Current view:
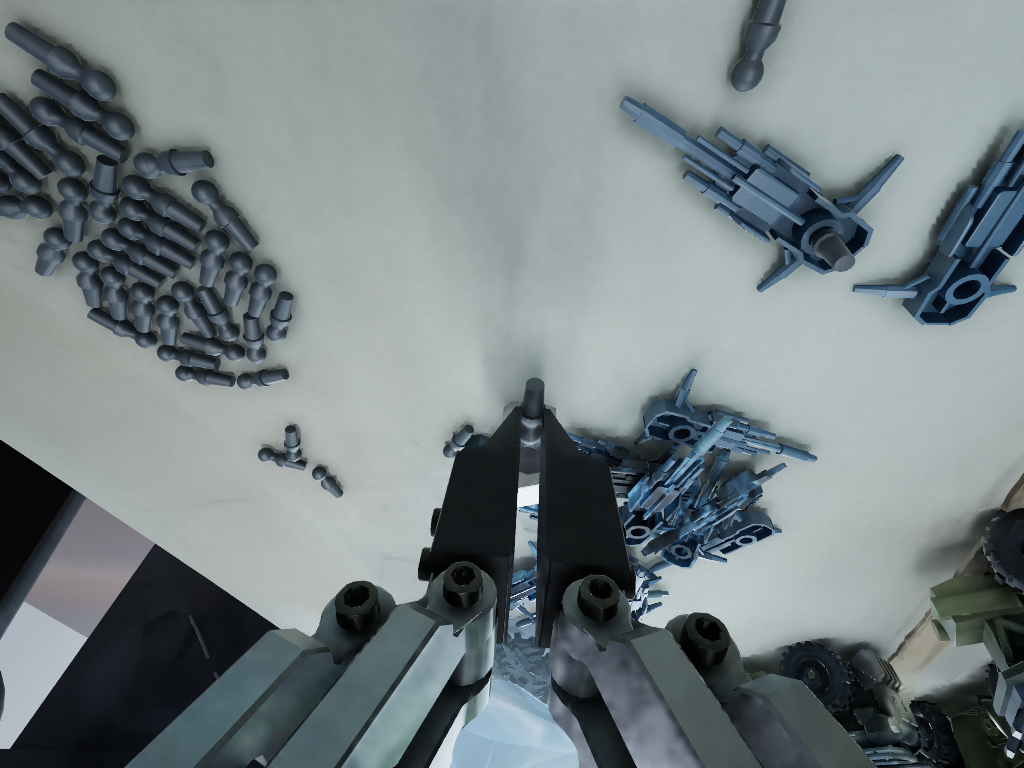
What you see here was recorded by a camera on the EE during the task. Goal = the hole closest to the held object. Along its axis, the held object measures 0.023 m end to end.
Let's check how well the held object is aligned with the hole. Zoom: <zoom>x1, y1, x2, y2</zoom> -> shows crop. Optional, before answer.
<zoom>450, 360, 590, 500</zoom>
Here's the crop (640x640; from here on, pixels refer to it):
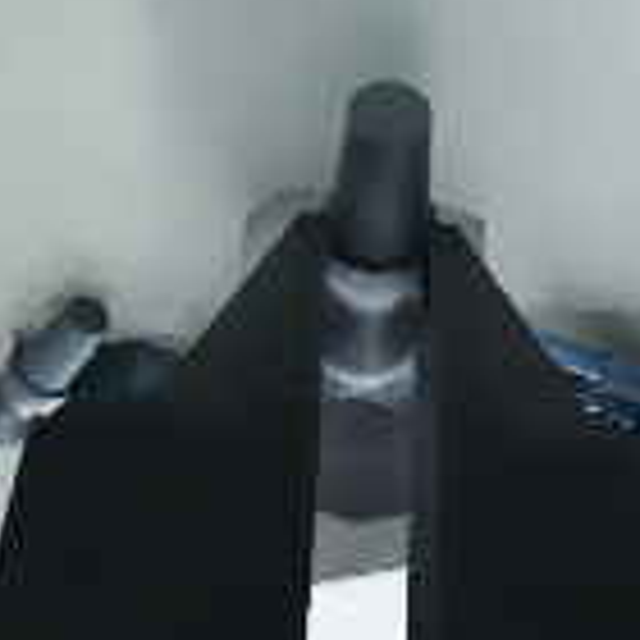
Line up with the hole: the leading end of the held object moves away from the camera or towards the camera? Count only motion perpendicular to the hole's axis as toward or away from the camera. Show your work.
Leading end at (362, 360), hole at (361, 428)
Gap along the axis ≈ 12.4 mm
Pushed straight in, it lands at (355, 416)
Its miss has a component of 11.0 px away from the camera
Scale that way ≈ 14.3 px/mm
Offset = 11.0 / 14.3 = 0.8 mm
=> towards
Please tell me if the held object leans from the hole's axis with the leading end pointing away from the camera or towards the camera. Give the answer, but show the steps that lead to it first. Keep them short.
If it were straight, the held object would be seen about 18° from end-on
It's seen about 36° from end-on
Its tail end leans 36 - 18 = 18° away from the camera, so its leading end points towards the camera
=> towards
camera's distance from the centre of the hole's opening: 14.8 cm
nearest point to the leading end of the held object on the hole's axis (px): (369, 373)
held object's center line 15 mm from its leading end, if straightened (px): (374, 278)
